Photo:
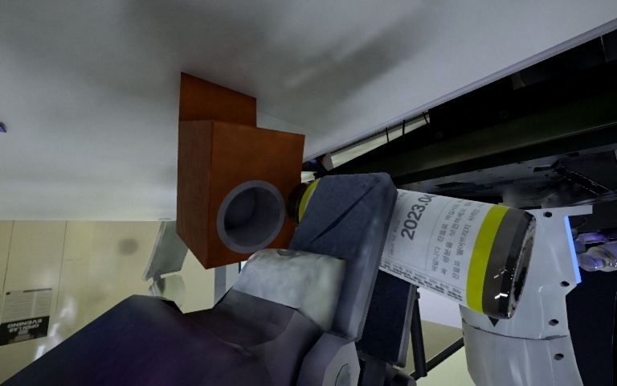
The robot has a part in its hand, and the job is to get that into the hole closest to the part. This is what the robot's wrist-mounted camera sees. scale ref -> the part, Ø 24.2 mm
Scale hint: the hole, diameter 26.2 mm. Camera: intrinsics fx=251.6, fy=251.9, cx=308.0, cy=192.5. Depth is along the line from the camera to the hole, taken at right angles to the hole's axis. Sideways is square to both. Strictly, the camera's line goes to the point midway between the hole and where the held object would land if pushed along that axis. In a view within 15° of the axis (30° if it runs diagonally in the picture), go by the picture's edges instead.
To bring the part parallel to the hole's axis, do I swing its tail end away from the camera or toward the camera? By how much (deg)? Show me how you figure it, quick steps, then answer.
Leading end at (304, 203)
50 mm back along its center line: (426, 239)
If it were straight, that would be at (423, 247)
The difference has a component of 0.2 px away from the camera
At about 1.58 px/mm, that's 0.2 / 1.58 = 0.1 mm
Its tail end leans asin(0.1 / 50) = 0° that way
Final answer: 0 degrees
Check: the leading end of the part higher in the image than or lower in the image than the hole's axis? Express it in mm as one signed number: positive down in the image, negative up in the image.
-13.7
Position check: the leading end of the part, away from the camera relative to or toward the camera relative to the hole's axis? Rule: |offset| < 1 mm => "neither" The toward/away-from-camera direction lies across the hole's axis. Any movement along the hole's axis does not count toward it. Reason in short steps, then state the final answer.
Leading end at (304, 203), hole at (254, 217)
Gap along the axis ≈ 14.7 mm
Pushed straight in, it lands at (284, 196)
Its miss has a component of 18.2 px away from the camera
Scale that way ≈ 1.87 px/mm
Offset = 18.2 / 1.87 = 9.7 mm
Final answer: away
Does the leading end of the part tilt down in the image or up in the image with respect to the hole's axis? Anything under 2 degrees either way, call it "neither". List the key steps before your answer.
Leading end at (304, 203)
50 mm back along its center line: (426, 239)
If it were straight, that would be at (423, 247)
The difference has a component of 9.0 px up in the image
At about 3.75 px/mm, that's 9.0 / 3.75 = 2.4 mm
Its tail end leans asin(2.4 / 50) = 3° that way, so its leading end points down in the image
Final answer: down
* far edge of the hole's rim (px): (276, 226)
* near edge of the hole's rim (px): (227, 206)
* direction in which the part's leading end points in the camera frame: [-0.66, -0.16, 0.73]
